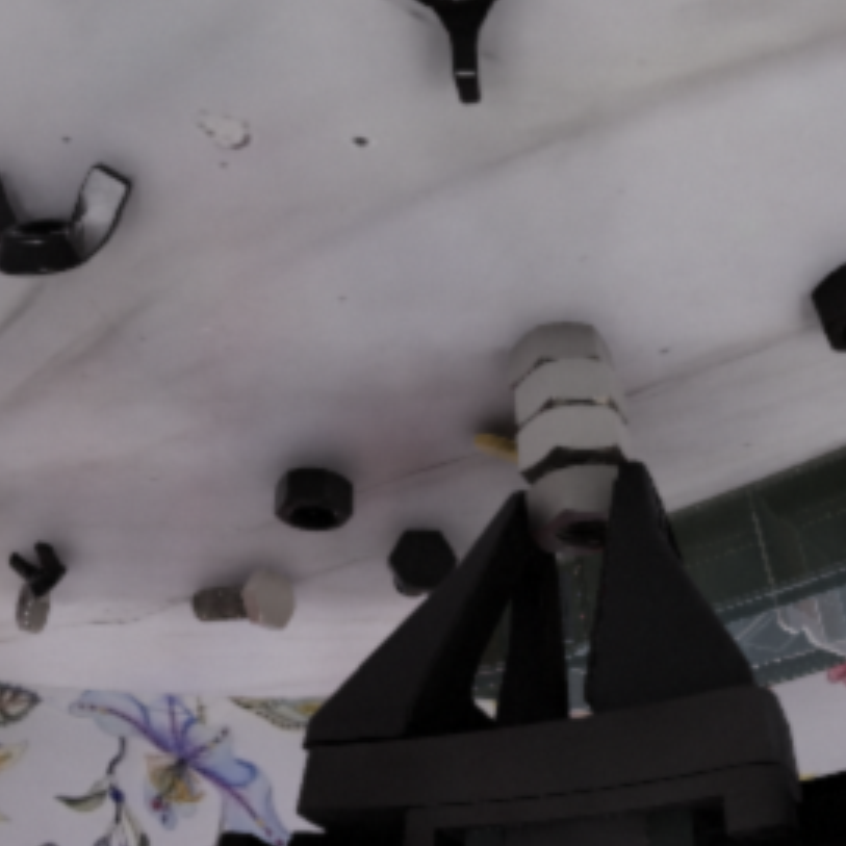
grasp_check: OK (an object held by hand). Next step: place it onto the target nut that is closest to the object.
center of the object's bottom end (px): (581, 487)
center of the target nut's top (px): (579, 475)
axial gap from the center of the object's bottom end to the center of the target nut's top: 1.6 mm
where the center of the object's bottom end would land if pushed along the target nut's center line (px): (580, 481)
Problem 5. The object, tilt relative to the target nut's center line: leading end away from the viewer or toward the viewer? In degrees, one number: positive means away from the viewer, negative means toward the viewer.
1
